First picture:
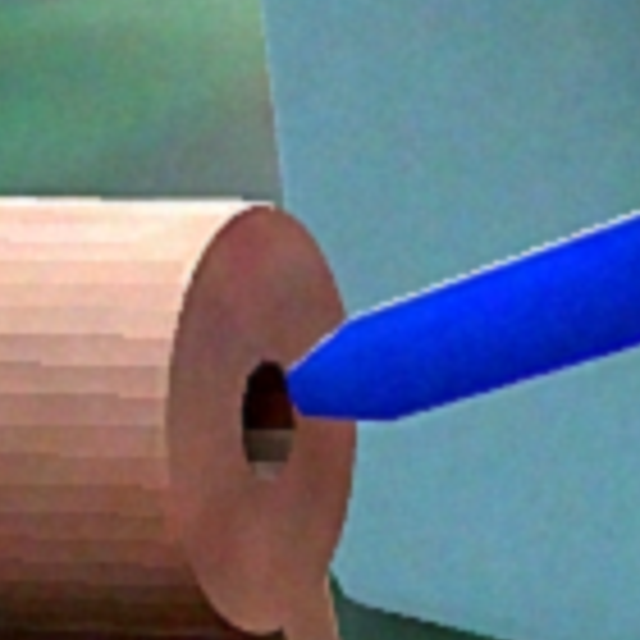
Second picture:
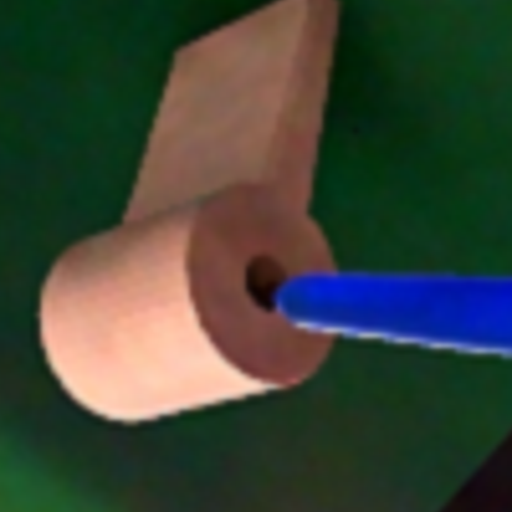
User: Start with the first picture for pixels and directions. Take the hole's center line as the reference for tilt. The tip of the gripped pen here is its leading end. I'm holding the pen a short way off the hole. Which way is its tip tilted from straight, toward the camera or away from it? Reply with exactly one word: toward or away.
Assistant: away
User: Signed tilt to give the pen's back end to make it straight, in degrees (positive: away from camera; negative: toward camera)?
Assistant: +4°
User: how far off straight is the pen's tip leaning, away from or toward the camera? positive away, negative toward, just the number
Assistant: +4°
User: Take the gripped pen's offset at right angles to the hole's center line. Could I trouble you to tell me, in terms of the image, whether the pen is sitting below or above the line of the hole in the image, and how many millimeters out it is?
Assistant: Above, 1.7 mm
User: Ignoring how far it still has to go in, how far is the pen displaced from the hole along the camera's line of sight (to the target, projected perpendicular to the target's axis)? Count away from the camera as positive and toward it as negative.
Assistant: -2.1 mm
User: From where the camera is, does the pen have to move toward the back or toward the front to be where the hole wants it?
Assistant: back
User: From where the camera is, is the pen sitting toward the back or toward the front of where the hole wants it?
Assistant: front
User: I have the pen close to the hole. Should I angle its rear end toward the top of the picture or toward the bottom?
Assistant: Bottom
